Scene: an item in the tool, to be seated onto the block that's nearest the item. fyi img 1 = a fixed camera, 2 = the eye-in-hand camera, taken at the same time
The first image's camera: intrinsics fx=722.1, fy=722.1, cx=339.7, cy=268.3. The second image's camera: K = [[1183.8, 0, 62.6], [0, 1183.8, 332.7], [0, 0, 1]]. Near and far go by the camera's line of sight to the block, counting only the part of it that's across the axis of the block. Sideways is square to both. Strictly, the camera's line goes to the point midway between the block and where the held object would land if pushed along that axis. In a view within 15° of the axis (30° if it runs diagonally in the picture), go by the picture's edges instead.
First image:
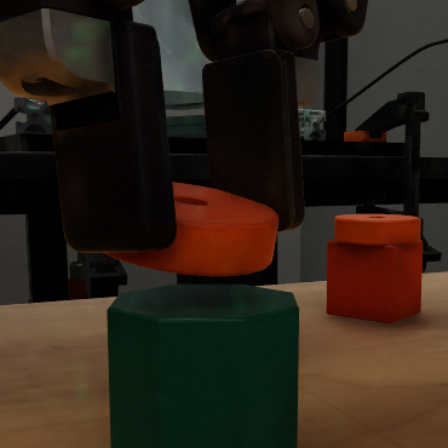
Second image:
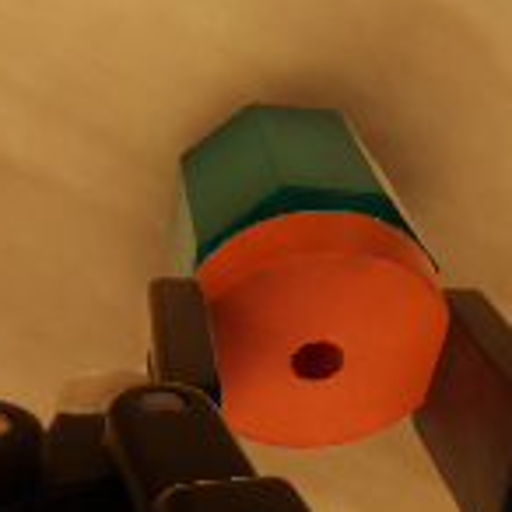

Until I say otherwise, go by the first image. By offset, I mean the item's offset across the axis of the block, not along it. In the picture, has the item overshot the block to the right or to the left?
It has overshot to the left.

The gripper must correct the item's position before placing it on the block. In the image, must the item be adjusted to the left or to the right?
To the right

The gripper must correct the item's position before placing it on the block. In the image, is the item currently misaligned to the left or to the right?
To the left

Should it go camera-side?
Yes.

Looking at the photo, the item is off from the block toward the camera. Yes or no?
No

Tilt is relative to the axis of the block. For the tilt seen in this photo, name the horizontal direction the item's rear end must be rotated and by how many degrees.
Left, 8°

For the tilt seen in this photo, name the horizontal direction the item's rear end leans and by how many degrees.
Right, 8°

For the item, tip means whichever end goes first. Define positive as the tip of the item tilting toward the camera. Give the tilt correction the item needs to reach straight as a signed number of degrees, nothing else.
8
